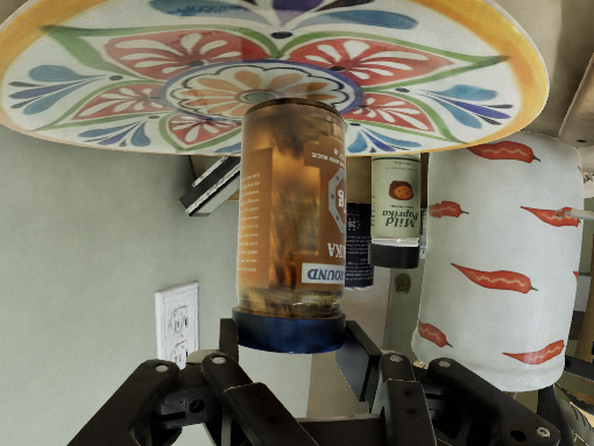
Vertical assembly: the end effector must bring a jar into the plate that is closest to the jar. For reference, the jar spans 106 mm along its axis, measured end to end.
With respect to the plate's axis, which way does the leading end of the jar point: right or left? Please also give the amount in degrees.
right, 1°
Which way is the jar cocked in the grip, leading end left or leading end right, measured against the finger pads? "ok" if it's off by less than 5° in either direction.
ok
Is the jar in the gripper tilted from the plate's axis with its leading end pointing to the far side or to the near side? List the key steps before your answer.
If it were straight, the jar would be seen about 75° from end-on
It's seen about 66° from end-on
Its rear end leans 75 - 66 = 9° to the near side, so its leading end points to the far side
Answer: far side
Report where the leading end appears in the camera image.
[293, 118]
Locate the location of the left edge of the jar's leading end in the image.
[242, 117]
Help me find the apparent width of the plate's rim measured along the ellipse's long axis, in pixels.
401 px
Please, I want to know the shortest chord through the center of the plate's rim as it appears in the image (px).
131 px
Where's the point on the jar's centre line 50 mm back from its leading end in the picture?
[291, 218]
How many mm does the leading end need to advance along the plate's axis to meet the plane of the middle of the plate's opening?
5.9 mm
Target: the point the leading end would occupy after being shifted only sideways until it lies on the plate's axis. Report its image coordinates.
[262, 122]
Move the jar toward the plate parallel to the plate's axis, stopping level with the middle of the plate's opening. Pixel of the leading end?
[293, 107]
